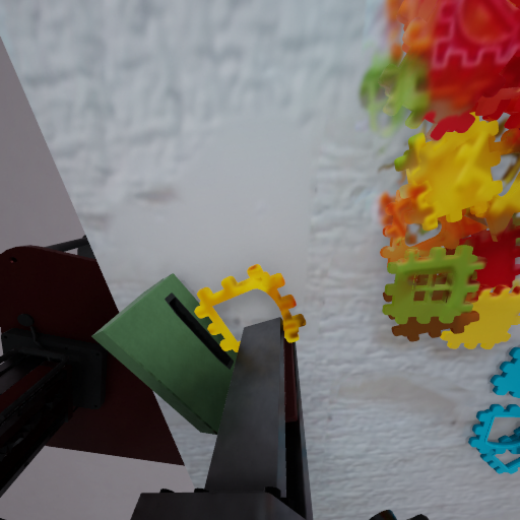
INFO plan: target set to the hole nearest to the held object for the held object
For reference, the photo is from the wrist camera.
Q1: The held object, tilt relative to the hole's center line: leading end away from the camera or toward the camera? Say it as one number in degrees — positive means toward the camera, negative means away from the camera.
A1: 18
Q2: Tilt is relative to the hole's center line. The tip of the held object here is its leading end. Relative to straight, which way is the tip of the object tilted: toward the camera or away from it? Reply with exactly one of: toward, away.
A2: toward
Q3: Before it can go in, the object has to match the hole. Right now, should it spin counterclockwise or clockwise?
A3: clockwise
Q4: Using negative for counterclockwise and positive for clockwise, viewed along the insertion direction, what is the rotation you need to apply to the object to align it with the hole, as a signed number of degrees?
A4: +2°
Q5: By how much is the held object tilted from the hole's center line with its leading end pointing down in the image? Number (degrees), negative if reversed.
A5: 5
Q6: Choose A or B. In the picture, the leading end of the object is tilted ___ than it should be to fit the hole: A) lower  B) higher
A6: A
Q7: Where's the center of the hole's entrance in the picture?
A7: (201, 333)
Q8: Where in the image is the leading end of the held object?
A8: (210, 330)
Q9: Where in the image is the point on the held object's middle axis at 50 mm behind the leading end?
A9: (287, 301)
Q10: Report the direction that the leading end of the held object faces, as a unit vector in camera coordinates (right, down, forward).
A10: [-0.89, 0.40, 0.23]
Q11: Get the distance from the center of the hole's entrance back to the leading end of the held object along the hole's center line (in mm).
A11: 8.5 mm
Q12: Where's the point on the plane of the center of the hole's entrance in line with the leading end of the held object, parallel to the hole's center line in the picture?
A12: (201, 333)
